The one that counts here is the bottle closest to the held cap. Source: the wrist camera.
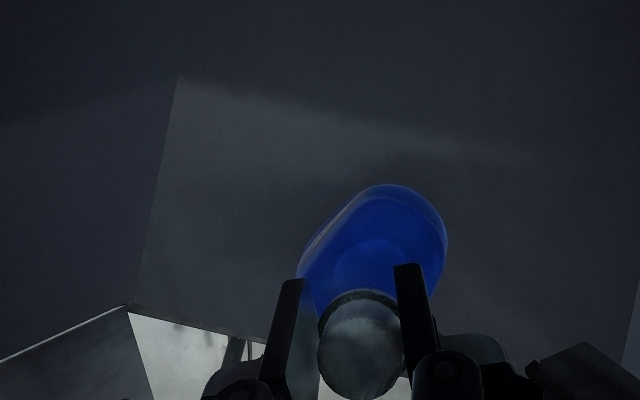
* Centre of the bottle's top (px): (365, 293)
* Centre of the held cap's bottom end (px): (366, 334)
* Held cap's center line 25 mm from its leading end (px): (358, 359)
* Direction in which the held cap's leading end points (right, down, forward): [0.14, 0.00, 0.99]
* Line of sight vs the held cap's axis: 14 deg
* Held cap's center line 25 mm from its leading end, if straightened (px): (365, 360)
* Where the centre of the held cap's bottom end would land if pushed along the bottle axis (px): (366, 317)

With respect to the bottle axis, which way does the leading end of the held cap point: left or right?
Right

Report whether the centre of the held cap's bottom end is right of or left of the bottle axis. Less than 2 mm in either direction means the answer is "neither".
neither

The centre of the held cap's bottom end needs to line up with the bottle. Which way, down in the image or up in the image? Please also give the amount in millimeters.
Up, 7.1 mm

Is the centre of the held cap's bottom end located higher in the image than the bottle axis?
No
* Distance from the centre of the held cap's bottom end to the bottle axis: 7.1 mm
